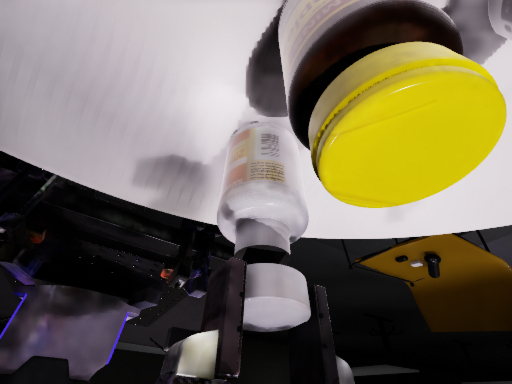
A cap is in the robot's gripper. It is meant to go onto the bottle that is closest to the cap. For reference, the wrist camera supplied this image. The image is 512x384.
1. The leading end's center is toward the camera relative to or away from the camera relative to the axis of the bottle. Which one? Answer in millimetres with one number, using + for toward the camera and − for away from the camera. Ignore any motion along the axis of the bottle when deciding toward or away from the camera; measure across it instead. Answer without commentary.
7
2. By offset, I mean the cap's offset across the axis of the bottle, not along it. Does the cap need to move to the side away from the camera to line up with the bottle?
Yes
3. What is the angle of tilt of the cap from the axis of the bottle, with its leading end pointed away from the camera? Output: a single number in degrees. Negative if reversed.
5
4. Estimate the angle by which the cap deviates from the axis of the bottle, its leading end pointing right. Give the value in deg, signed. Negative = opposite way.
-1
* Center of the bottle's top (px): [262, 258]
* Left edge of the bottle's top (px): [233, 258]
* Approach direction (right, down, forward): [0.02, -0.75, 0.66]
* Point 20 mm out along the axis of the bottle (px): [262, 297]
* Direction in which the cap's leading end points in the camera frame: [0.01, -0.68, 0.73]
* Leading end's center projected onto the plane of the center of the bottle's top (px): [264, 252]
